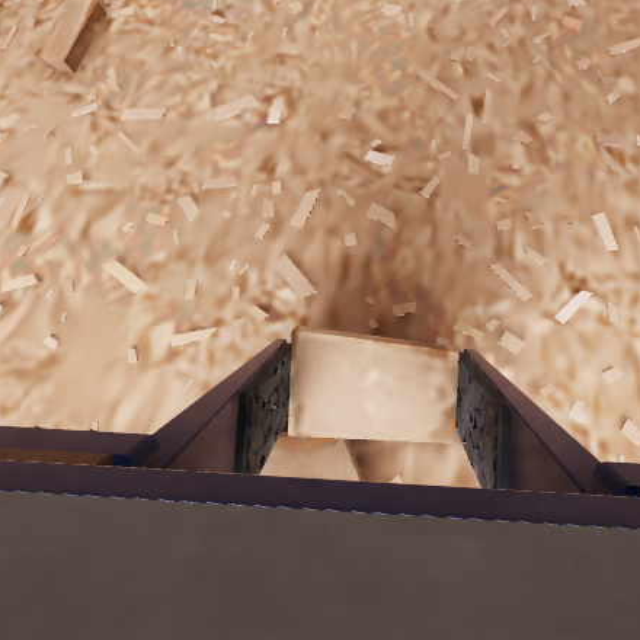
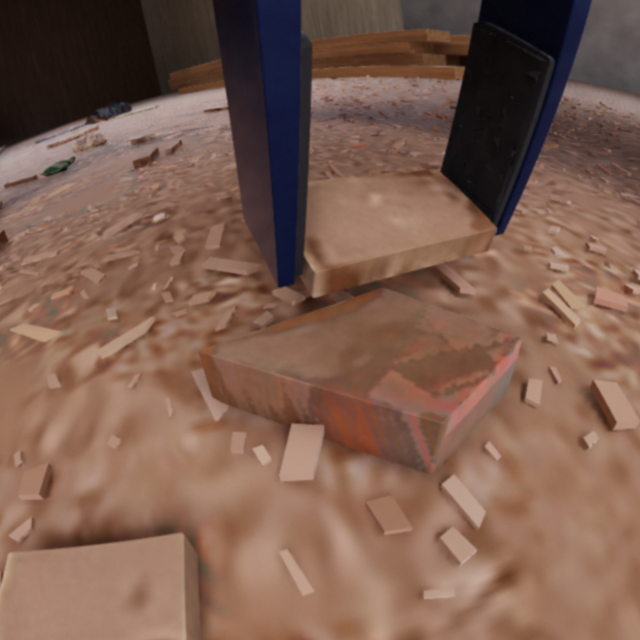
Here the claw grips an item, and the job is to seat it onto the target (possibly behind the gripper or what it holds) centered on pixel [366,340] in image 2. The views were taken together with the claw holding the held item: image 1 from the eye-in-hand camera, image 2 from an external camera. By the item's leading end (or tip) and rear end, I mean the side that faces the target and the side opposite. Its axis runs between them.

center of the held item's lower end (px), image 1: (373, 378)
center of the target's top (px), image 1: (298, 486)
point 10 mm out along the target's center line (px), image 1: (292, 492)
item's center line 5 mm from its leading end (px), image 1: (373, 383)
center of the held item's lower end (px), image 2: (378, 228)
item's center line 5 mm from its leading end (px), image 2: (381, 213)
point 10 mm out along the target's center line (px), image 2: (366, 296)
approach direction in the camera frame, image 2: [0.17, 0.78, 0.60]
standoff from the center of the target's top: 6 mm
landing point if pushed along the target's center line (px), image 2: (379, 248)
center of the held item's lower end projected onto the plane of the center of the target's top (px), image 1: (373, 379)
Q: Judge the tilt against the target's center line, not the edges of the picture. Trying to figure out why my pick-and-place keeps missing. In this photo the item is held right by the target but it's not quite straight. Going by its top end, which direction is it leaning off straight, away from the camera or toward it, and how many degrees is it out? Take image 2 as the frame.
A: Toward the camera, 15°
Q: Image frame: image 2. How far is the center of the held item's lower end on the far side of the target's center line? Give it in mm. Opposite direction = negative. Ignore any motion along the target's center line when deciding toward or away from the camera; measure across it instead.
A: 41
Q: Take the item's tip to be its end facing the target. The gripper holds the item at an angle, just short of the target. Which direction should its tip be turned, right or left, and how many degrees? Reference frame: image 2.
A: Right, 10 degrees
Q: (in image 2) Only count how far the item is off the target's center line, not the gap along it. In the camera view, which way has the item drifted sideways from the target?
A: To the right
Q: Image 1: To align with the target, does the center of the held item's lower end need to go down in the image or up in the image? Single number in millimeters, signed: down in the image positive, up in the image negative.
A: 33
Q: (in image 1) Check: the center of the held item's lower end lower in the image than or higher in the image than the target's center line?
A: higher
